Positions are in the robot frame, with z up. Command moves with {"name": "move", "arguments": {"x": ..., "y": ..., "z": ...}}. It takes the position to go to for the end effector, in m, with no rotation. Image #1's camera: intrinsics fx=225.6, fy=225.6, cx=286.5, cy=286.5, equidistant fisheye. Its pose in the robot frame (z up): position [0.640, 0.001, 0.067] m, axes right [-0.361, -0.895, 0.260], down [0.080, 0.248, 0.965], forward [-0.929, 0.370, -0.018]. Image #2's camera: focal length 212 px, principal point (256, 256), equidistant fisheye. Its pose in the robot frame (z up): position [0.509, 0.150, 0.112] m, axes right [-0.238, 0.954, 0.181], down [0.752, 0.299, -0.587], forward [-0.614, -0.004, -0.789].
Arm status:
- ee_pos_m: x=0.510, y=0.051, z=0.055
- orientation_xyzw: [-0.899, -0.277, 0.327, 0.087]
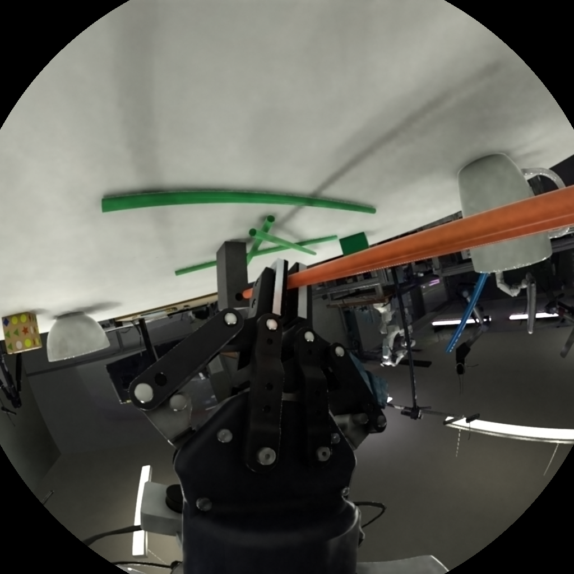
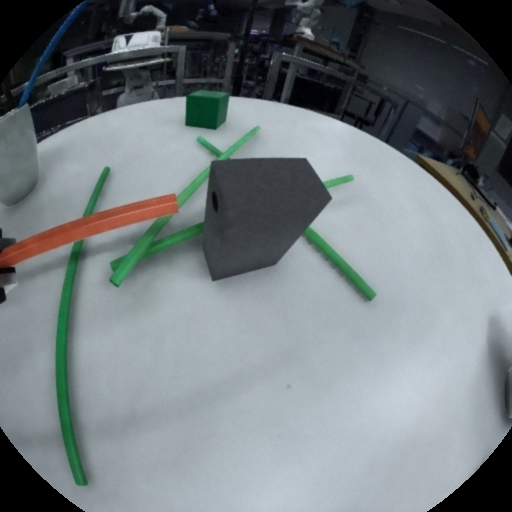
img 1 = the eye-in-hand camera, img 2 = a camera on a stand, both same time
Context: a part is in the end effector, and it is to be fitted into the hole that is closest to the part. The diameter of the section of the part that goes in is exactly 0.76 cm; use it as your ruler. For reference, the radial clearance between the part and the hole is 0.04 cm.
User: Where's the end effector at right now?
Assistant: x=0.510, y=0.051, z=0.055
